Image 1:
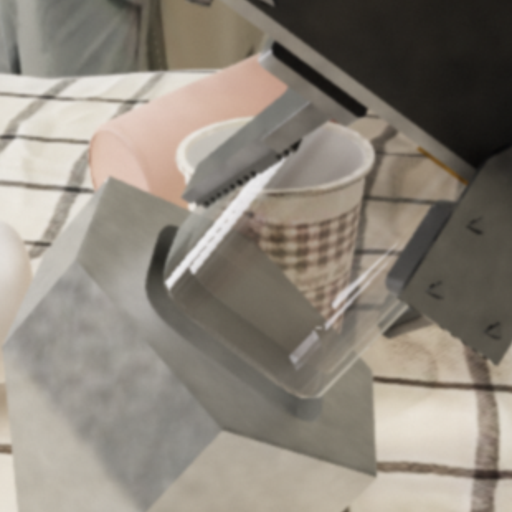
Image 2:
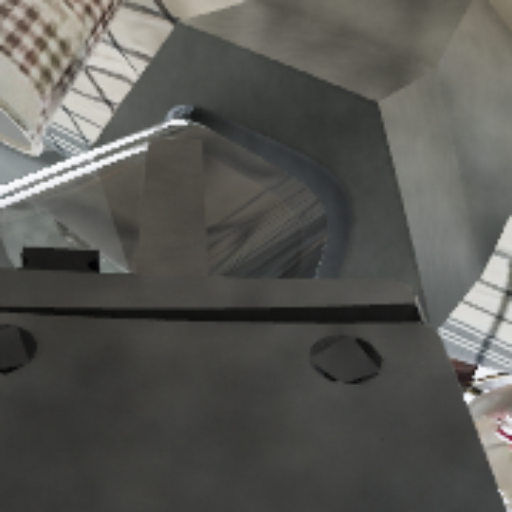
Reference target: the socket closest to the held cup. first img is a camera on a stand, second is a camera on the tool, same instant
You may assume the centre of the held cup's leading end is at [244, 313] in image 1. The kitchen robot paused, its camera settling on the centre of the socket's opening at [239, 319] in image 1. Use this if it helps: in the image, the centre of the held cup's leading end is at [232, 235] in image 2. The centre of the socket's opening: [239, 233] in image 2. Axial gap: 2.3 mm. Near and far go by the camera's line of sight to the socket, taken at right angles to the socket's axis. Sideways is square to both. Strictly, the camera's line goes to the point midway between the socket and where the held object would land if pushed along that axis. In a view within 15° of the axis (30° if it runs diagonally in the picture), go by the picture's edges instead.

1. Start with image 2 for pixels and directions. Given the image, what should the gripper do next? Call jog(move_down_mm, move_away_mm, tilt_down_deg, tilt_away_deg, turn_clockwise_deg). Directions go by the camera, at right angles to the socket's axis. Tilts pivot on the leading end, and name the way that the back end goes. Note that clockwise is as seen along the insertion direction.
jog(0.7, -0.3, 0, -1, -3)
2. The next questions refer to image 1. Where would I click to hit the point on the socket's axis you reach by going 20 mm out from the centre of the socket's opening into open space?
[282, 272]
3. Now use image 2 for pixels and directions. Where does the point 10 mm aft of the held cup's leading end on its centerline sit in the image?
[209, 249]
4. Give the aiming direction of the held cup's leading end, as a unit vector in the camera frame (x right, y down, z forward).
[0.62, -0.31, 0.72]
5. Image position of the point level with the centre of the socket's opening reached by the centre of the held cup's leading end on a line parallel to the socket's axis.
[237, 232]
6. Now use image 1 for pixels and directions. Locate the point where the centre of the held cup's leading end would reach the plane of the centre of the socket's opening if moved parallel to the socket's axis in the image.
[240, 318]
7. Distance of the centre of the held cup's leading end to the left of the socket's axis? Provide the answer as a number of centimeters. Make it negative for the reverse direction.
0.00
